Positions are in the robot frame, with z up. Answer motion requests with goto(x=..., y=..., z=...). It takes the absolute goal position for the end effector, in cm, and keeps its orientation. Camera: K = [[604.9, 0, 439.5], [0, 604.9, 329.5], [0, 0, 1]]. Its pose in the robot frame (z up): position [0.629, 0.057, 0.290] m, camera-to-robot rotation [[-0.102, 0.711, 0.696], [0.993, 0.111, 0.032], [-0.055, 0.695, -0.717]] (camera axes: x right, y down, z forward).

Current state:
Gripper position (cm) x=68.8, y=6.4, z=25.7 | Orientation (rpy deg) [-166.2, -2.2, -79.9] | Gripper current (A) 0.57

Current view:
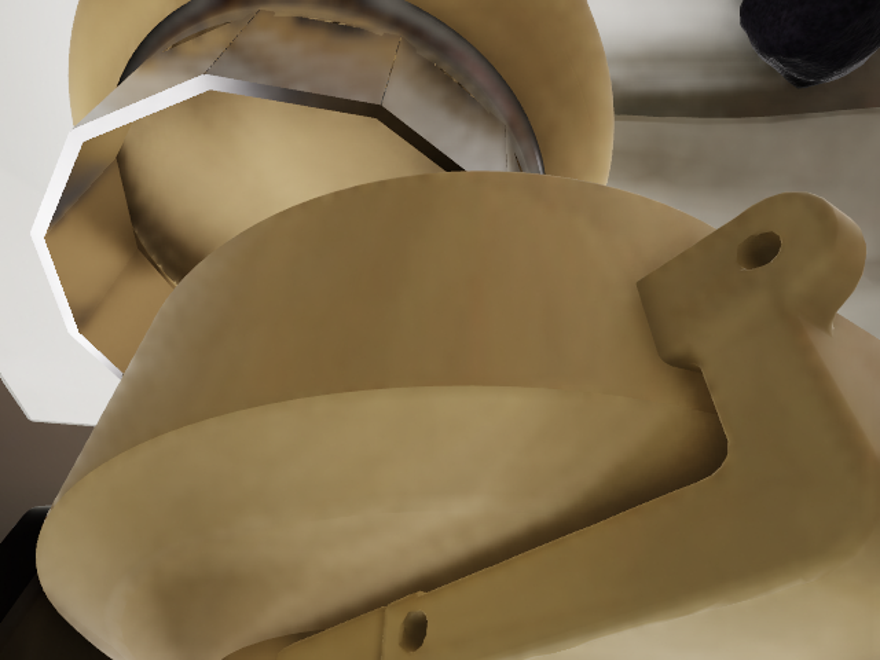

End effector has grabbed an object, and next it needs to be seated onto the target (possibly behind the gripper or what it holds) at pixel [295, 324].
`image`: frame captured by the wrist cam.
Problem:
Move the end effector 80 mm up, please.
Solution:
goto(x=68.8, y=6.4, z=33.7)
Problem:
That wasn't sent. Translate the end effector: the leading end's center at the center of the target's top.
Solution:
goto(x=68.8, y=4.1, z=24.0)
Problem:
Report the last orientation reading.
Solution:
[-166.2, -2.2, -79.9]
